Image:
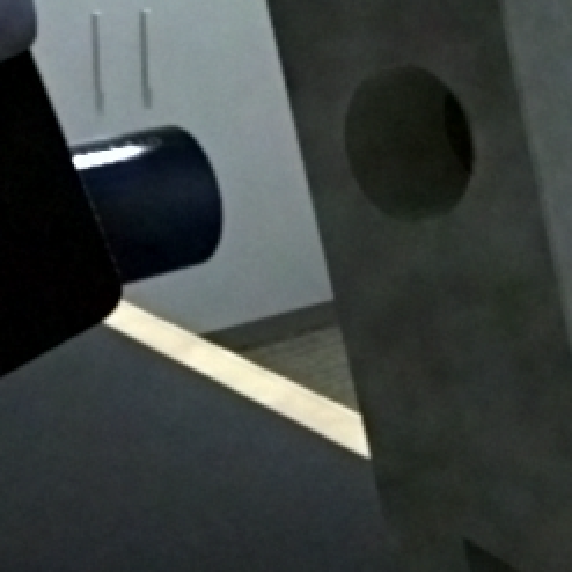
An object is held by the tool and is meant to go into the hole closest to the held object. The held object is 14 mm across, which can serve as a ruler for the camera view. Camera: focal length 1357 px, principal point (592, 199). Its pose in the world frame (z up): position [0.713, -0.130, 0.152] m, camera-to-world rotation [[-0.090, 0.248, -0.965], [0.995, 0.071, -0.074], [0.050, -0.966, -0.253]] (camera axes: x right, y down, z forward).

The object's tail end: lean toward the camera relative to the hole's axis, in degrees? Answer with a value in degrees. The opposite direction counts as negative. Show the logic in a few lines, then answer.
Leading end at (190, 193)
10 mm back along its center line: (94, 215)
If it were straight, that would be at (109, 213)
The difference has a component of 17.5 px away from the camera
At about 7.03 px/mm, that's 17.5 / 7.03 = 2.5 mm
Its tail end leans asin(2.5 / 10) = 14° that way, so its leading end points toward the camera
Answer: -14
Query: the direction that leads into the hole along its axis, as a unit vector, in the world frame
[-0.90, 0.43, 0.00]
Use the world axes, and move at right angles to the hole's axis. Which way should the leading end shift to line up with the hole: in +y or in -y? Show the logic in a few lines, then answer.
Move down in the image ≈ 0.7 mm, along [0.15, 0.31, -0.94]
Move away from the camera ≈ -6.3 mm, along [-0.40, -0.85, -0.34]
y: 0.7 × 0.31 + -6.3 × -0.85 = 5.6 mm
Answer: +y
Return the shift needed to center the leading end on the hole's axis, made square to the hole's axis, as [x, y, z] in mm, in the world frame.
[2.6, 5.6, 1.5]
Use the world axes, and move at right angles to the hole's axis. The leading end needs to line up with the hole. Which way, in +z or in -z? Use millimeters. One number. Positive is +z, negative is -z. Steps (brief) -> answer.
Move down in the image ≈ 0.7 mm, along [0.15, 0.31, -0.94]
Move away from the camera ≈ -6.3 mm, along [-0.40, -0.85, -0.34]
z: 0.7 × -0.94 + -6.3 × -0.34 = 1.5 mm
Answer: 1.5
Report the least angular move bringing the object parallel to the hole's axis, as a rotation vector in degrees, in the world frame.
[-2, -3, 14]
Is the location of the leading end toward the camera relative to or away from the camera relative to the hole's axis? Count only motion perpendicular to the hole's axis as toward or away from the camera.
away
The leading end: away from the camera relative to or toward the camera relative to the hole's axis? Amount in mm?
away, 6.3 mm
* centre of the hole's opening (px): (407, 144)
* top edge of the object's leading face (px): (172, 123)
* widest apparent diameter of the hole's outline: 162 px
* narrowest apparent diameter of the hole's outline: 126 px
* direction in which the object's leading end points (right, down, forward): [0.70, -0.21, 0.68]
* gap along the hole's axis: 26.5 mm
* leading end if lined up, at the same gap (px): (236, 188)
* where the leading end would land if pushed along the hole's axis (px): (363, 149)
